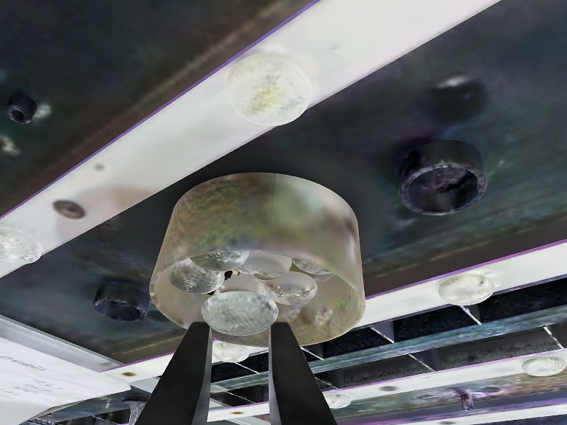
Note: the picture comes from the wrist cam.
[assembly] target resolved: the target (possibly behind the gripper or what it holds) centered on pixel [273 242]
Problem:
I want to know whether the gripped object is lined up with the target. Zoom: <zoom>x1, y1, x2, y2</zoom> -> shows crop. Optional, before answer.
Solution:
<zoom>120, 160, 340, 380</zoom>
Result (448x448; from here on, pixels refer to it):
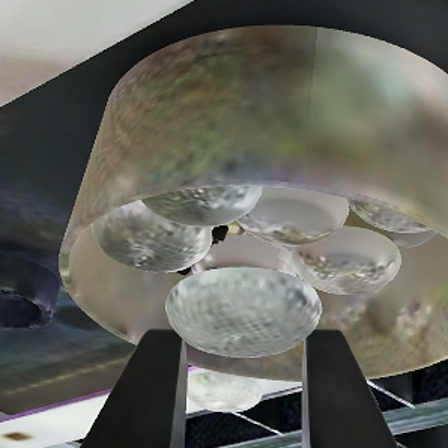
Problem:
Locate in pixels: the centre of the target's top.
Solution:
(311, 168)
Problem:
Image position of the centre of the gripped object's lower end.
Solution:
(244, 301)
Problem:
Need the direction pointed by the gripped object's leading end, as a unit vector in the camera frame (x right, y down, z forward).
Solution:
[-0.02, -0.81, 0.59]
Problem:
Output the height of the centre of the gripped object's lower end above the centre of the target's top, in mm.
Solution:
19.9 mm
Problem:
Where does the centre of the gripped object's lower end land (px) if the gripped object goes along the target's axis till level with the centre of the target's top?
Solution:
(265, 140)
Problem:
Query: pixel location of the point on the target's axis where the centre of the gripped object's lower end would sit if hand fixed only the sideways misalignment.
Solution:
(296, 325)
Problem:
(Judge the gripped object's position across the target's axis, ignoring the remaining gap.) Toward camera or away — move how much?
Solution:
4.6 mm away from the camera.
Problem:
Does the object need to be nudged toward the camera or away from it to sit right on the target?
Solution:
Away from it
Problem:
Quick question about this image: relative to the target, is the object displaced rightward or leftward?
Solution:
It's displaced leftward.
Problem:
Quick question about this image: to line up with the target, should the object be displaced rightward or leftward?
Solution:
It should be displaced rightward.
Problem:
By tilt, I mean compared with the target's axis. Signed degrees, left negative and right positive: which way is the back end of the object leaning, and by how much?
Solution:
+5°
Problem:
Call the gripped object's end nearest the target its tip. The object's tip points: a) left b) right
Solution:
a
